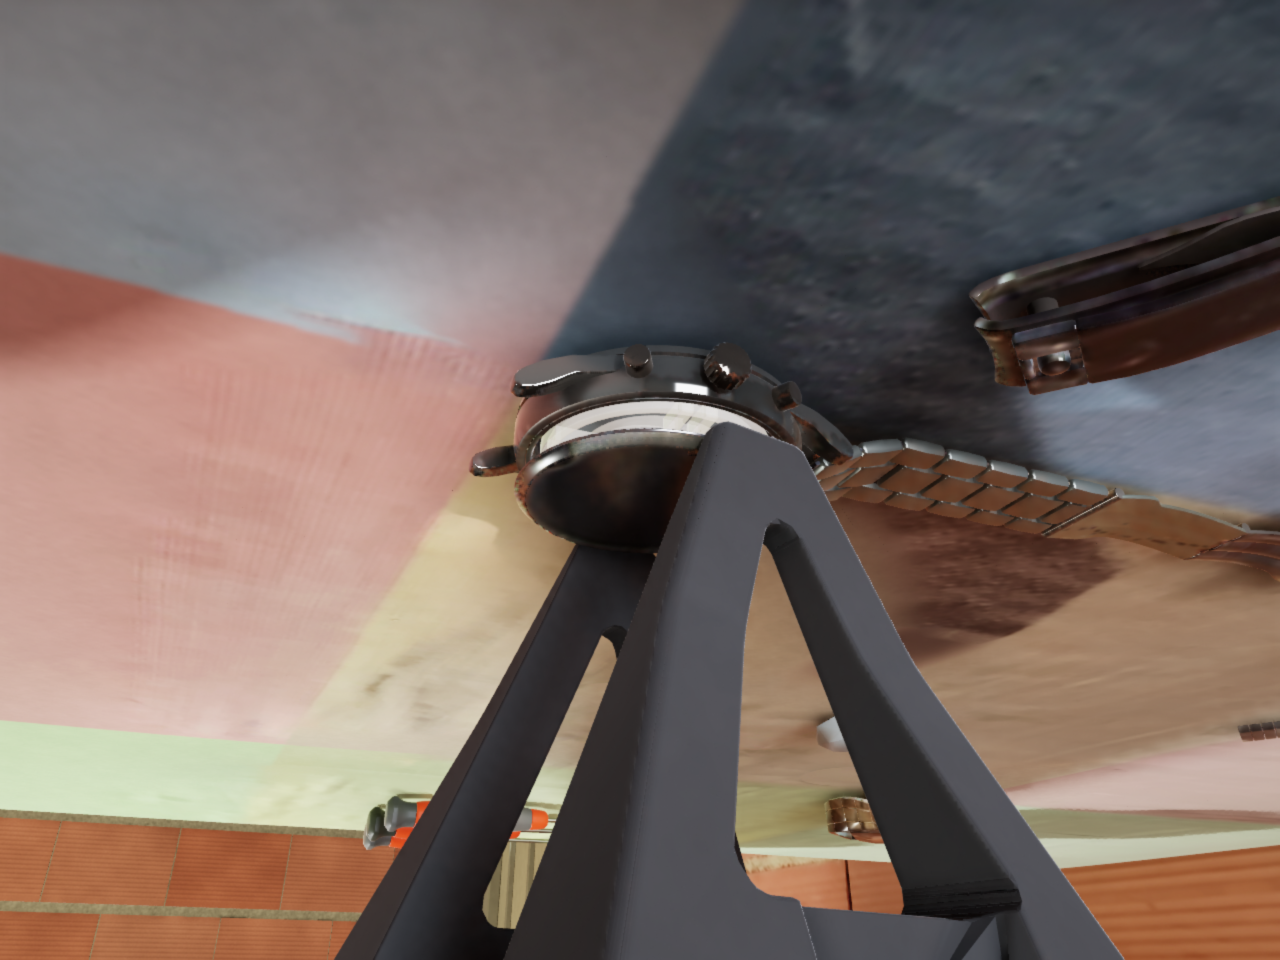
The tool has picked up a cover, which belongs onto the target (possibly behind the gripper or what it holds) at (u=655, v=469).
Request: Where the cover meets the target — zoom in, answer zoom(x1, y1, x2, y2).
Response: zoom(480, 120, 1010, 650)
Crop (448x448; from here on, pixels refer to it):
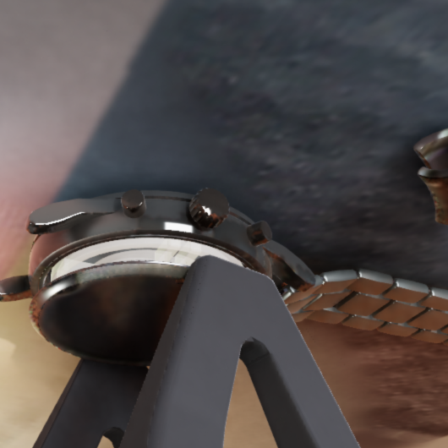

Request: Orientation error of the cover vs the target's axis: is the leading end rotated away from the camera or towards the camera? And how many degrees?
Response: 0°

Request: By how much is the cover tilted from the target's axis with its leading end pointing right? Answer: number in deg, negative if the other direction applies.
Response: -1

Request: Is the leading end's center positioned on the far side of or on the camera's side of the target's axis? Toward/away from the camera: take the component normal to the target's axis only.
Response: camera's side
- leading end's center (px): [141, 313]
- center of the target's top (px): [147, 295]
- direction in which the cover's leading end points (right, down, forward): [0.00, -0.89, 0.46]
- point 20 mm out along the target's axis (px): [147, 398]
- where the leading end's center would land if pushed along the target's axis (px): [141, 285]
